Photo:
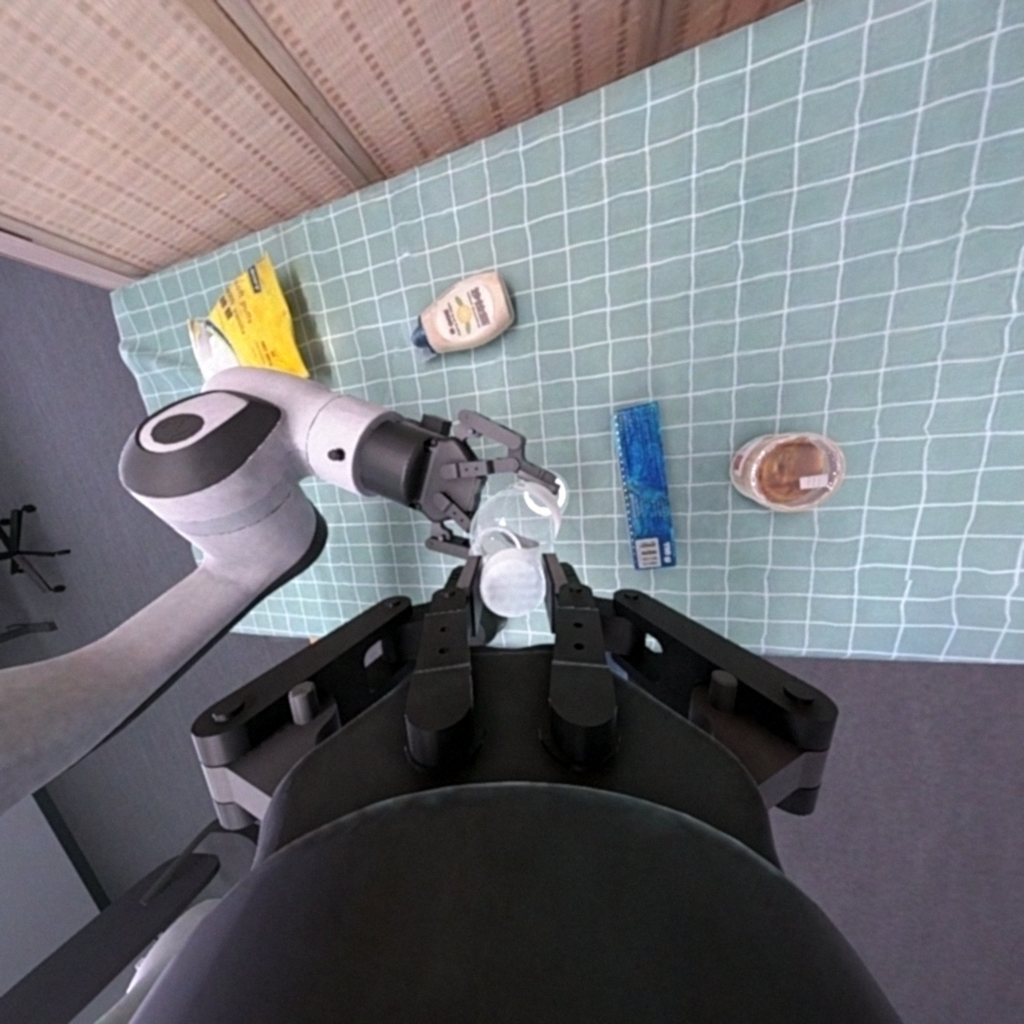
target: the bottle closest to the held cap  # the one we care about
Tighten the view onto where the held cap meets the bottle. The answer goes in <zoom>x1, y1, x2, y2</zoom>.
<zoom>410, 460, 580, 630</zoom>
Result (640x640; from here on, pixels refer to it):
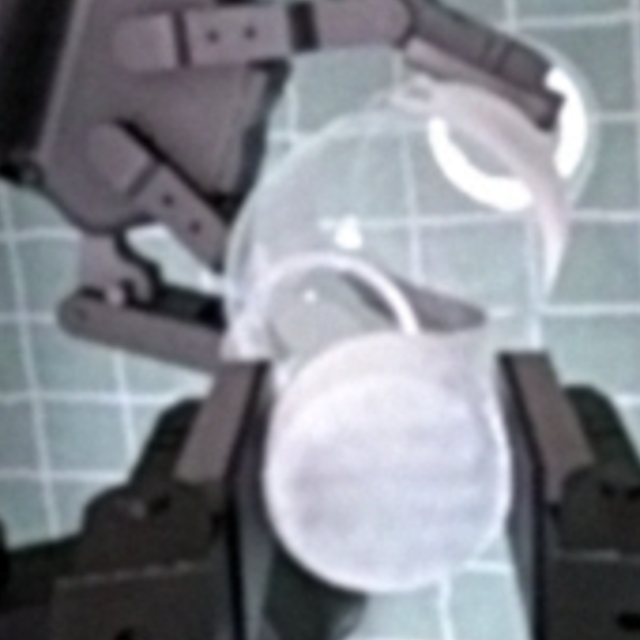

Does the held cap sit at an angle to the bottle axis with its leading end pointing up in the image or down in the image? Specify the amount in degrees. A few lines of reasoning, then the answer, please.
Leading end at [386, 434]
10 mm back along its center line: [387, 474]
If it were straight, that would be at [366, 468]
The difference has a component of 5.3 px down in the image
At about 7.42 px/mm, that's 5.3 / 7.42 = 0.7 mm
Its back end leans asin(0.7 / 10) = 4° that way, so its leading end points up in the image
Answer: up, 4°

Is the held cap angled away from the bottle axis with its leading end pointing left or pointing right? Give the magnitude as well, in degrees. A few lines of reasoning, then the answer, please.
Leading end at [386, 434]
10 mm back along its center line: [387, 474]
If it were straight, that would be at [366, 468]
The difference has a component of 20.6 px right
At about 7.87 px/mm, that's 20.6 / 7.87 = 2.6 mm
Its back end leans asin(2.6 / 10) = 15° that way, so its leading end points left
Answer: left, 15°
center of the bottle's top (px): [301, 375]
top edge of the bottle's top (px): [299, 292]
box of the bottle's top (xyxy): [220, 292, 385, 455]
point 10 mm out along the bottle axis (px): [279, 401]
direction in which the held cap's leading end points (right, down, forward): [-0.01, -0.30, 0.95]
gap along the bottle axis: 19.4 mm
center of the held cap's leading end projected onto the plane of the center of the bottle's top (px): [418, 379]
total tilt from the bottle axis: 16°
